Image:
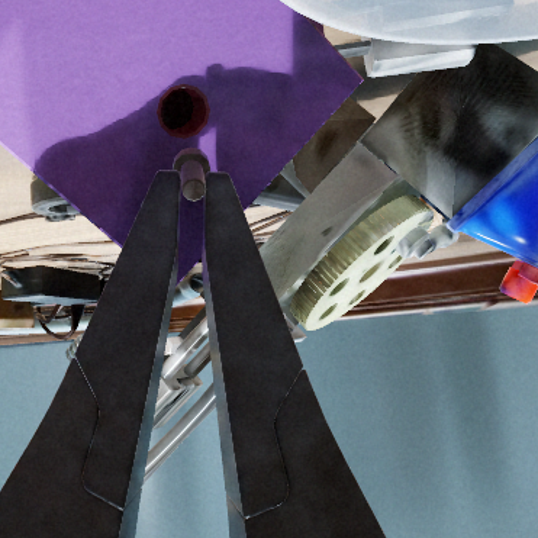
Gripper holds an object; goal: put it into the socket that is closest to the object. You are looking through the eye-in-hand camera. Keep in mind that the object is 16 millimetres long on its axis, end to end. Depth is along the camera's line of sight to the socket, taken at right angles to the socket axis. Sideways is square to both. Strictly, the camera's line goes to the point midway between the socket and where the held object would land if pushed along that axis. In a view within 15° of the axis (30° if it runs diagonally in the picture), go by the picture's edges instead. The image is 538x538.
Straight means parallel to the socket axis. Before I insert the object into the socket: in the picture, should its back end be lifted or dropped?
Lifted

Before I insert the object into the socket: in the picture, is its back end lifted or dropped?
Dropped

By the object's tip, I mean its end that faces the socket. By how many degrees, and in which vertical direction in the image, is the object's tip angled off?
11° up

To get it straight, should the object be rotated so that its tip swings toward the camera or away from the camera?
Toward the camera

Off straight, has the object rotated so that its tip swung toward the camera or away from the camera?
Away from the camera

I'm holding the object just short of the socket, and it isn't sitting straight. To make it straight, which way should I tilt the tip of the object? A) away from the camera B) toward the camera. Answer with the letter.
B

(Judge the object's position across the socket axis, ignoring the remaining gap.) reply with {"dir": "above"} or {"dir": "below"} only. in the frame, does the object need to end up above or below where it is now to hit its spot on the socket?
{"dir": "above"}
